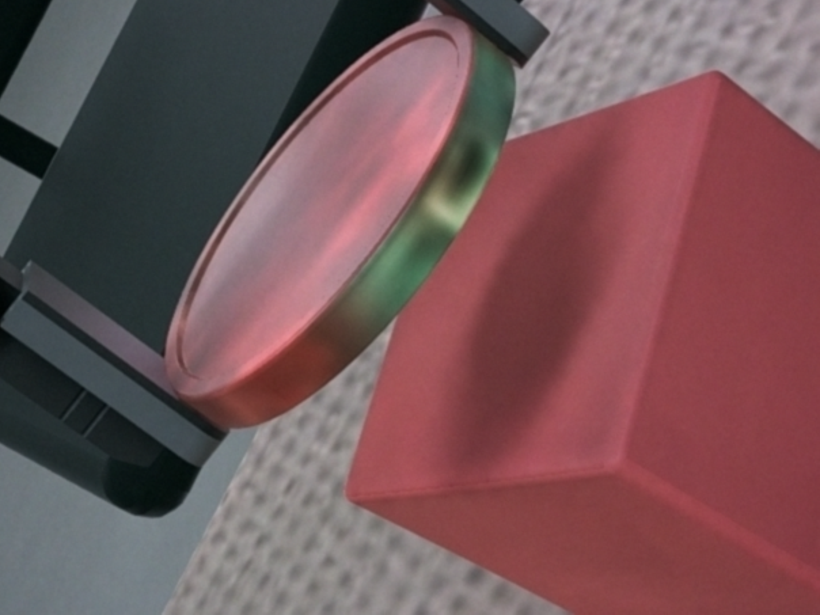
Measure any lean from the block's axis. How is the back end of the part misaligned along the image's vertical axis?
Tilted up
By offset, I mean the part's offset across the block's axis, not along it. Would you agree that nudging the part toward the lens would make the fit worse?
Yes
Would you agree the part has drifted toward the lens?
Yes
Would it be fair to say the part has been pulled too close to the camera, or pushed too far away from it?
pulled
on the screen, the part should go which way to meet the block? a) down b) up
b
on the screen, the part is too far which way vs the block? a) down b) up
a
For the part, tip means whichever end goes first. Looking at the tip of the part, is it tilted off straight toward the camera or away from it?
Toward
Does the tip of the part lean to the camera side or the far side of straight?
It leans to the camera side, by 7°.
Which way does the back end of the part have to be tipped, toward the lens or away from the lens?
Toward the lens
